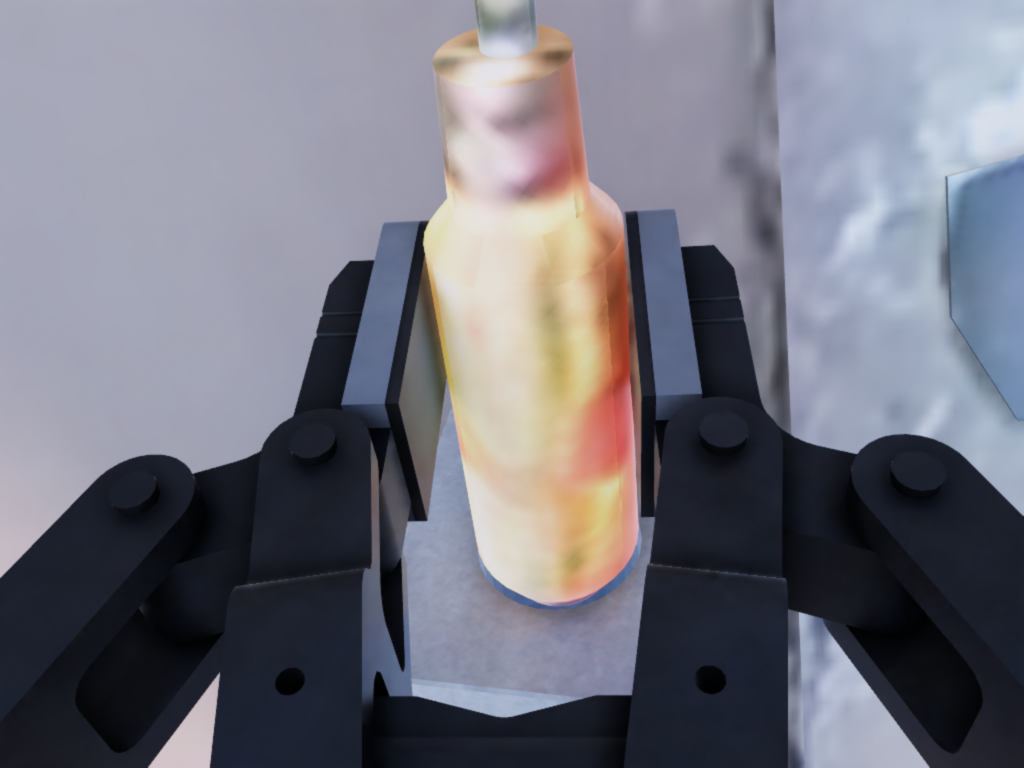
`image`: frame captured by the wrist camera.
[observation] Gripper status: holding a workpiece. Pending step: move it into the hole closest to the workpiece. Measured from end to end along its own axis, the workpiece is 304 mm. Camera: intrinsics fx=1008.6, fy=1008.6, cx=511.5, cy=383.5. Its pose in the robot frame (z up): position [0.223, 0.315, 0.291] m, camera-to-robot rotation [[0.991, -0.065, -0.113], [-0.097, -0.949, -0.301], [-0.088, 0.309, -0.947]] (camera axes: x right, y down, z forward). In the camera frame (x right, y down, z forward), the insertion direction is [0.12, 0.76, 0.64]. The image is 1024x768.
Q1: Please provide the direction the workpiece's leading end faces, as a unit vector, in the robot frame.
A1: [-0.03, -0.90, -0.43]

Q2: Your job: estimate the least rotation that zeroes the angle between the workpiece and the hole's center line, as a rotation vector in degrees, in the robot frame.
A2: [-3, -1, 2]

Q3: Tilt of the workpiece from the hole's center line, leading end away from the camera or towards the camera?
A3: away

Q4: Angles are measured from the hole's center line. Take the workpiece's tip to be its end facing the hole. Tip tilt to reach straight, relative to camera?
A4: 3° toward the camera.

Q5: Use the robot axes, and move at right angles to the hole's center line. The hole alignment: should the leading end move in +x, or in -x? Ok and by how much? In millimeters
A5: 0.6 mm -x

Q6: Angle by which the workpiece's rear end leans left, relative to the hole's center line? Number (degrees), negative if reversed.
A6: -1

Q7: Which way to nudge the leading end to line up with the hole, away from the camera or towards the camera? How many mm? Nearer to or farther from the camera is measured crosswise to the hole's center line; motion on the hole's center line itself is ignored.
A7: 7.1 mm away

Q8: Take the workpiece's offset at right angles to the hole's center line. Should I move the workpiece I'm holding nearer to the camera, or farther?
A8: I should move it farther.
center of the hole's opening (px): (558, 540)
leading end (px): (560, 562)
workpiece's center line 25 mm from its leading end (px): (550, 469)
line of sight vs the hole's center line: 41°
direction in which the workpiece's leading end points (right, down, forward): [0.10, 0.73, 0.68]
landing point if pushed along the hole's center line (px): (561, 570)
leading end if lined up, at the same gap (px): (557, 532)
